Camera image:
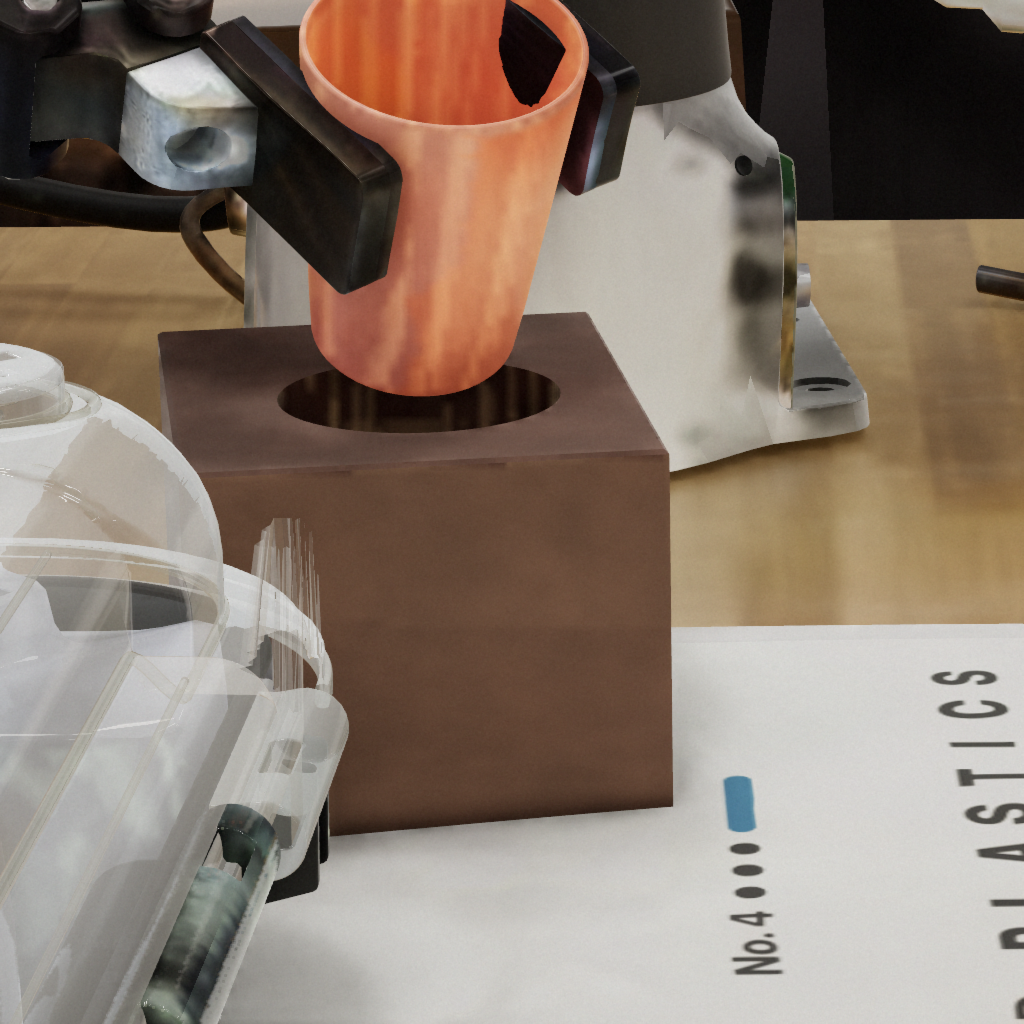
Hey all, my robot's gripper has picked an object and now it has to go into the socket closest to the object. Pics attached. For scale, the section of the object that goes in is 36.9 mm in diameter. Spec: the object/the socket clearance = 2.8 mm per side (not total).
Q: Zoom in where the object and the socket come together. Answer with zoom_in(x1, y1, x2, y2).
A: zoom_in(70, 0, 690, 620)
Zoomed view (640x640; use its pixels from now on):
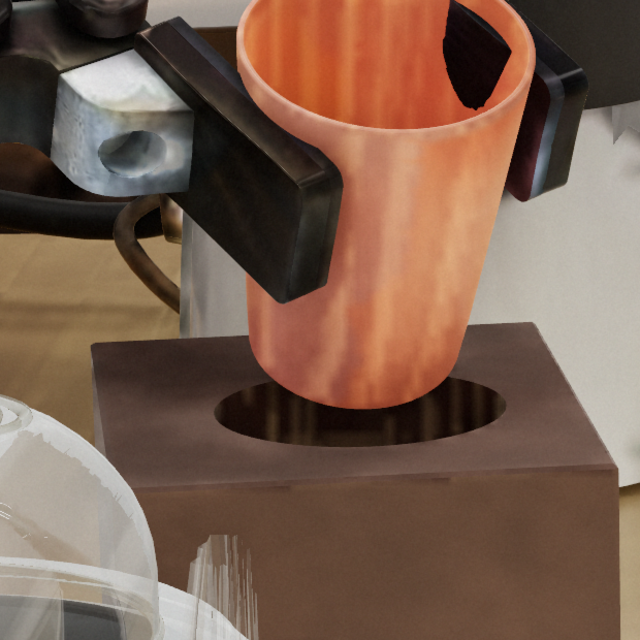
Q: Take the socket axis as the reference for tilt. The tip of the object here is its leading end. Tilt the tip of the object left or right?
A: Right
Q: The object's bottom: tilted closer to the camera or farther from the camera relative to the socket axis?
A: Farther
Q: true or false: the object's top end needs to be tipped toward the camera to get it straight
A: false
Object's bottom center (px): (352, 346)
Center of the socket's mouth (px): (360, 407)
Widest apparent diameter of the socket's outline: 292 px
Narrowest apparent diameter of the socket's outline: 75 px
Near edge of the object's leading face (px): (349, 414)
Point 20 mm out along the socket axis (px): (356, 270)
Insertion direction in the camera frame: [0.02, 0.96, 0.28]
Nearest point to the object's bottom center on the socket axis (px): (358, 347)
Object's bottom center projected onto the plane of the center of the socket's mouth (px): (354, 407)
